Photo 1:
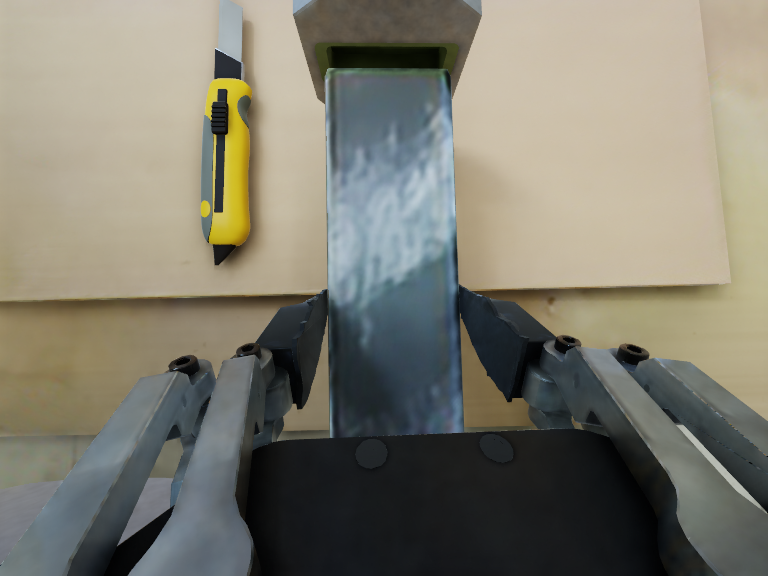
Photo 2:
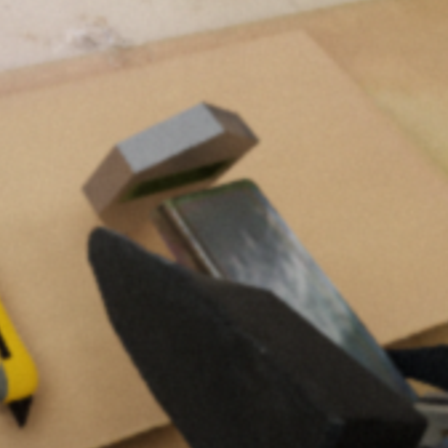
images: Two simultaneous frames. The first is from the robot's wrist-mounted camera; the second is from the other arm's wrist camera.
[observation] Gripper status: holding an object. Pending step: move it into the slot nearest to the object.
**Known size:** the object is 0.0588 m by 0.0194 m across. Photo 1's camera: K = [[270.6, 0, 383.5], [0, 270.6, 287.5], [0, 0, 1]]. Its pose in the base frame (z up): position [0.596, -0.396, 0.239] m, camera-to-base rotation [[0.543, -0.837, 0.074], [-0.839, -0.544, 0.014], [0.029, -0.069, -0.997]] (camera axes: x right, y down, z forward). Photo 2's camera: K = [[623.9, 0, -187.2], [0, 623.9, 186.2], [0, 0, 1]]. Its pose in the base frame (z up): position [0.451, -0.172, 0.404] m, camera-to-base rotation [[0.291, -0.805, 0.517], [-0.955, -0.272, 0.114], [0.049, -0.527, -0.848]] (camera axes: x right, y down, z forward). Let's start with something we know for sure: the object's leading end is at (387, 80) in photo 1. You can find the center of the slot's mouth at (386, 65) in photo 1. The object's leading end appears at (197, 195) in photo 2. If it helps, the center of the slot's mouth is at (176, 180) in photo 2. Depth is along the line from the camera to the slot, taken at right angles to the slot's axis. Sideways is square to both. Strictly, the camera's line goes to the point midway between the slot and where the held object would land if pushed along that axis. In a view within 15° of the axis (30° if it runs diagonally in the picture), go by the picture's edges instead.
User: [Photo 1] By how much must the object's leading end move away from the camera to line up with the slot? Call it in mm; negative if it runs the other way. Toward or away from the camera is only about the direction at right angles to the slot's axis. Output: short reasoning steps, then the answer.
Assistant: Photo 1: leading end at (387, 80), slot at (386, 65)
Photo 2: leading end at (197, 195), slot at (176, 180)
Let g be the gap along the axis, d the offset away from photo 1's camera, and s the offset to the right in photo 1
s ≈ 0.3 mm
In photo 1 it looks 6.0 mm out along the axis: 0.73 g + 0.69 d = 6.0
In photo 2 it looks 12.5 mm out along the axis: 0.96 g + 0.22 d + 0.18 s = 12.5
Solving: g = 14.5 mm, d = -6.6 mm
So: 6.6
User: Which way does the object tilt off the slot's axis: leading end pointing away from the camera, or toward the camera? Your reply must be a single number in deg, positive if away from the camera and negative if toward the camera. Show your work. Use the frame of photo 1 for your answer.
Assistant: Leading end at (387, 80)
50 mm back along its center line: (389, 180)
If it were straight, that would be at (389, 179)
The difference has a component of 0.8 px away from the camera
At about 0.97 px/mm, that's 0.8 / 0.97 = 0.8 mm
Its tail end leans asin(0.8 / 50) = 1° that way, so its leading end points toward the camera
So: -1
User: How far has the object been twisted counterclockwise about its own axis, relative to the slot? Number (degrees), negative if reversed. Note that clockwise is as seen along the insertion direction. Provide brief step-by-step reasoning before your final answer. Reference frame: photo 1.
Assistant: Across its leading end, its midline runs from (329, 80) to (444, 81)
Matched to the slot, that would run from (329, 81) to (444, 80)
So it's rolled about 1° clockwise
So: -1
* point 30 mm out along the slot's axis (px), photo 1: (387, 120)
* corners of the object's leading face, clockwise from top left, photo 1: (326, 65), (449, 66), (440, 94), (332, 94)
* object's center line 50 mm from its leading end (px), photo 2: (254, 274)
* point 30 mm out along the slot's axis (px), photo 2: (207, 224)
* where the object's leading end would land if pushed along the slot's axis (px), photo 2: (182, 174)
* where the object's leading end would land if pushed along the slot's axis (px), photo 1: (386, 53)
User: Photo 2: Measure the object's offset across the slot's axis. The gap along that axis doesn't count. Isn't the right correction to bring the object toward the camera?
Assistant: No
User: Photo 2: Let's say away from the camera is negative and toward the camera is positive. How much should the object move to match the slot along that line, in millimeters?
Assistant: -4.9 mm
